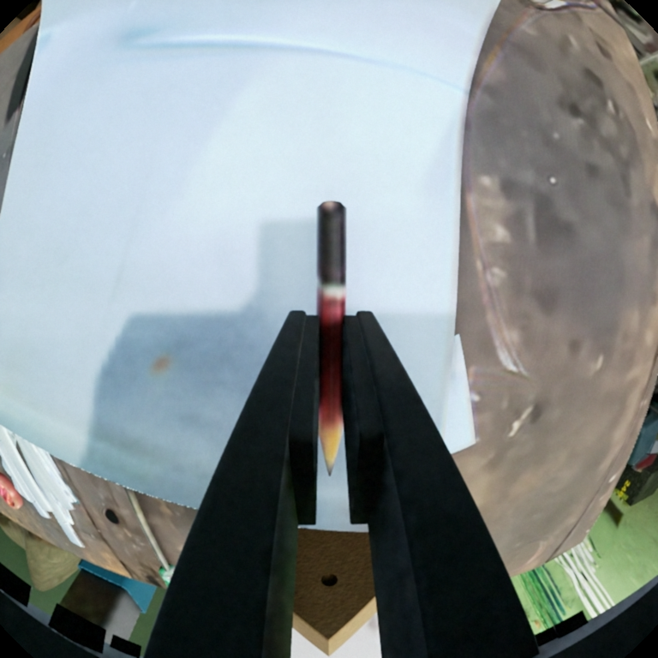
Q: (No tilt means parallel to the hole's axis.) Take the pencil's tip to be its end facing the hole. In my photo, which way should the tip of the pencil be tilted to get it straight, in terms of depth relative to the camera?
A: Away from the camera

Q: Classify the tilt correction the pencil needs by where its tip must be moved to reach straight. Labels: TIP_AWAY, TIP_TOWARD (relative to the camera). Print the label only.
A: TIP_AWAY

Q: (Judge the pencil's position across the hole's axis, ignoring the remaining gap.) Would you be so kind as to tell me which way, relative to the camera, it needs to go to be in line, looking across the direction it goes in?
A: Away from the camera
